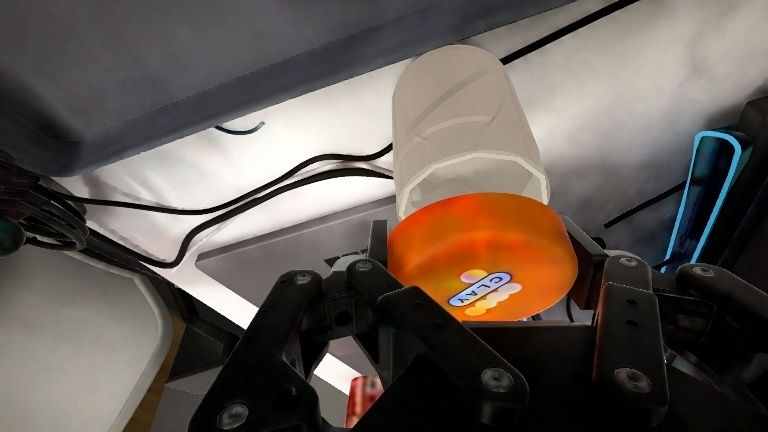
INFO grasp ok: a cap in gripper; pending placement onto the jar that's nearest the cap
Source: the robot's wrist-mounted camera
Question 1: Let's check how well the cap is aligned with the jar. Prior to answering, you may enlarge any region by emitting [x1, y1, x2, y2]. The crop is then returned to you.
[340, 70, 680, 410]
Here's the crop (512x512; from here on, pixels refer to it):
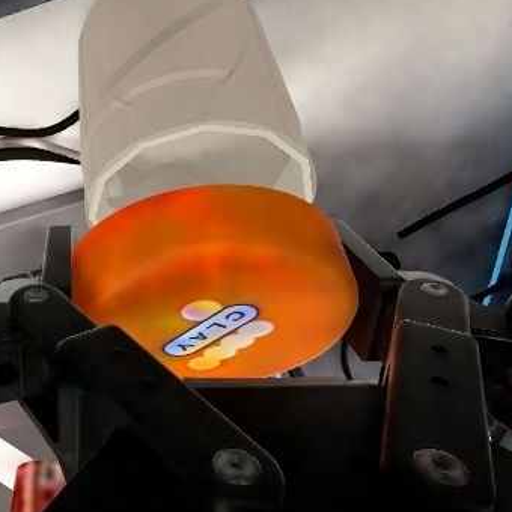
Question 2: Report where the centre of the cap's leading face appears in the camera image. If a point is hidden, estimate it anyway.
(198, 272)
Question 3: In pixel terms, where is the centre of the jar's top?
(198, 208)
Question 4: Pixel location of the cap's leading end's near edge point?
(180, 187)
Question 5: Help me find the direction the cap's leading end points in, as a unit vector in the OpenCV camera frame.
[-0.01, -0.78, 0.63]
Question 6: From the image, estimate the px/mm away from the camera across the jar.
2.2
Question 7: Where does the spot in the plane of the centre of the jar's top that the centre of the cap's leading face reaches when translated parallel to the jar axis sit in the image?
(187, 210)
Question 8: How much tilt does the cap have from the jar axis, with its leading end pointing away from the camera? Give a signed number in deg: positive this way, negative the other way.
-1
